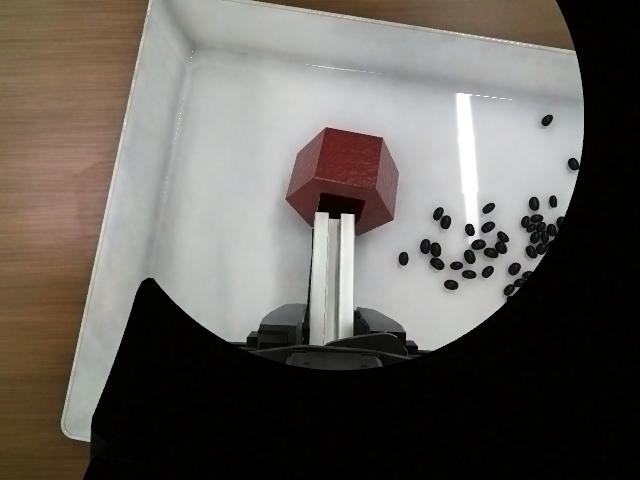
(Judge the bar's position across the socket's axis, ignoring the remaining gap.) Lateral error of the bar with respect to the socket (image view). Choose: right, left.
Left
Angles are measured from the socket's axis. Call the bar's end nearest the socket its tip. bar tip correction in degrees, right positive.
8
